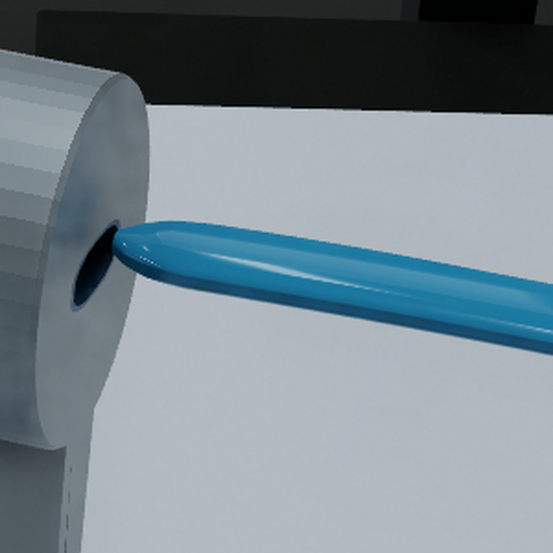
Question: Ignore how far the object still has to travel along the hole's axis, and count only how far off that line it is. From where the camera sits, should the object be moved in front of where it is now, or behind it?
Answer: behind

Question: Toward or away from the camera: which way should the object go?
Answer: Away from the camera

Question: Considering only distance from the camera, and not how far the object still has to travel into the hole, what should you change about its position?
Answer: Move it farther from the camera

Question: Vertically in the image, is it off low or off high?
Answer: High
